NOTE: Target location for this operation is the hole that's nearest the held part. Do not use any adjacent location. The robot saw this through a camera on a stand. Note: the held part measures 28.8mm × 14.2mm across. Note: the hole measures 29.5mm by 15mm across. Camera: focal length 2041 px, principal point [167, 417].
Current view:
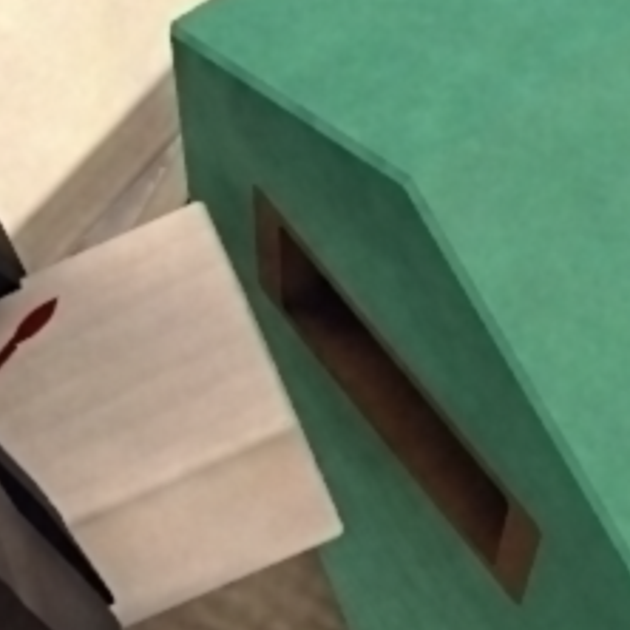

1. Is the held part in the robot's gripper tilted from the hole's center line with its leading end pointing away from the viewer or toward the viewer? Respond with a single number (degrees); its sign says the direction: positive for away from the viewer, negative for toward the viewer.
-14

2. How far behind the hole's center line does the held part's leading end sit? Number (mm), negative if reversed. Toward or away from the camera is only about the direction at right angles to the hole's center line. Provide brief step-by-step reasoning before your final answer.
Leading end at [271, 360], hole at [387, 396]
Gap along the axis ≈ 6.2 mm
Pushed straight in, it lands at [334, 319]
Its miss has a component of 1.7 px away from the viewer
Scale that way ≈ 3.33 px/mm
Offset = 1.7 / 3.33 = 0.5 mm
So: 0.5

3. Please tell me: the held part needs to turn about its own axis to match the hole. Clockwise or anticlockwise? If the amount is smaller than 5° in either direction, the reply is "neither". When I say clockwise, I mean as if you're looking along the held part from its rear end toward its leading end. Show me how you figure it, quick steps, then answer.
Across its leading end, its midline runs from [244, 299] to [297, 417]
Matched to the hole, that would run from [256, 328] to [285, 389]
So it's rolled about 24° anticlockwise
So: Clockwise

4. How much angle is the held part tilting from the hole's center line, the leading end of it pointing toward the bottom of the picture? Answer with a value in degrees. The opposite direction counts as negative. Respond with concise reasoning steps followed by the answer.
Leading end at [271, 360]
20 mm back along its center line: [44, 459]
If it were straight, that would be at [63, 496]
The difference has a component of 43.7 px toward the top of the picture
At about 12.56 px/mm, that's 43.7 / 12.56 = 3.5 mm
Its rear end leans asin(3.5 / 20) = 10° that way, so its leading end points toward the bottom of the picture
So: 10

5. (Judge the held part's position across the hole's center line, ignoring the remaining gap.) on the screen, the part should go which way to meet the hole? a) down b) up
a
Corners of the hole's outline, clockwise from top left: [278, 221], [510, 502], [494, 568], [281, 305]
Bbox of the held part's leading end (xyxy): [200, 194, 347, 537]
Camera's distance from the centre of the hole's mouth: 16.5 cm
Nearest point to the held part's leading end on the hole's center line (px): [324, 438]
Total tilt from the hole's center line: 17°
